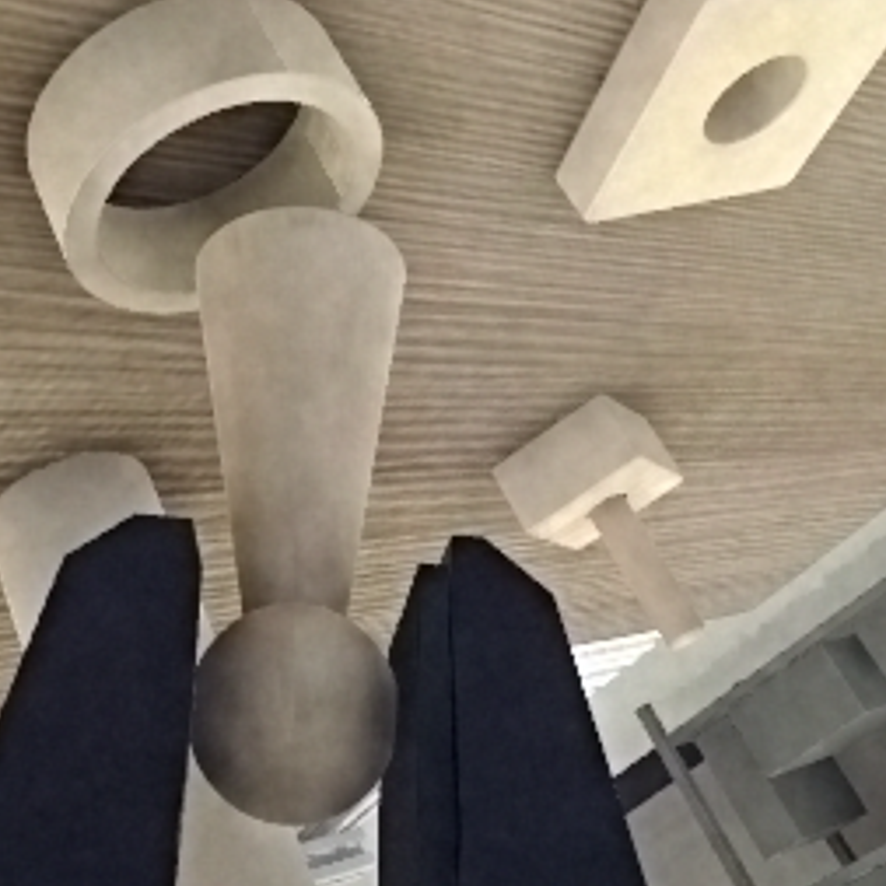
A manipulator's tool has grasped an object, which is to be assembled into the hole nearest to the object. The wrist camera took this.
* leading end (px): [300, 273]
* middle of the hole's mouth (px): [229, 205]
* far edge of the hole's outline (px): [265, 272]
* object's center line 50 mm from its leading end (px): [293, 690]
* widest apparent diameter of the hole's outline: 273 px
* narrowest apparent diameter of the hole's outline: 164 px
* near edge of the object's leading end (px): [273, 205]
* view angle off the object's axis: 51°
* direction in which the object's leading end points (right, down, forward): [0.01, -0.80, 0.60]
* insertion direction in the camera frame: [-0.39, -0.76, 0.52]
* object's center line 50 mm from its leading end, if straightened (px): [502, 658]
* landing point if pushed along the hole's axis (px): [258, 193]
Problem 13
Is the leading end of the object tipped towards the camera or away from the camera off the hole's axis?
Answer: away
